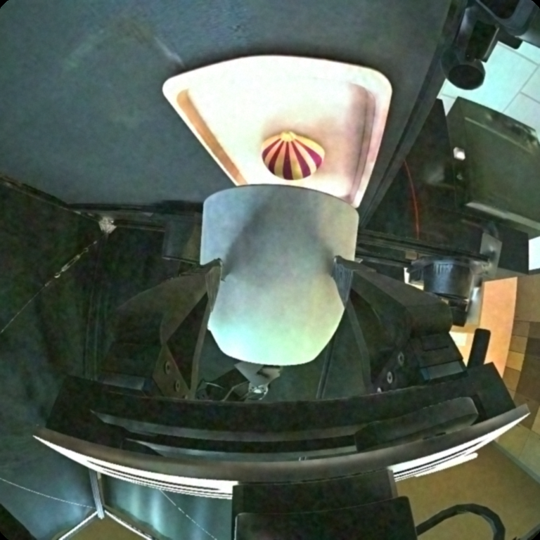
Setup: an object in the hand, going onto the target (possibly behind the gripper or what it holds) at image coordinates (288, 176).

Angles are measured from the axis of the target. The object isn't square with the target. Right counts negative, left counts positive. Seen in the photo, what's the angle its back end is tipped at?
-5°

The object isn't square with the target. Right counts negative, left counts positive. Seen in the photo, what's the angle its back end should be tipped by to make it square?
5°

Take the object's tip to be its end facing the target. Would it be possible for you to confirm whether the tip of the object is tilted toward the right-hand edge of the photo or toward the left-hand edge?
It is tilted toward the left-hand edge.
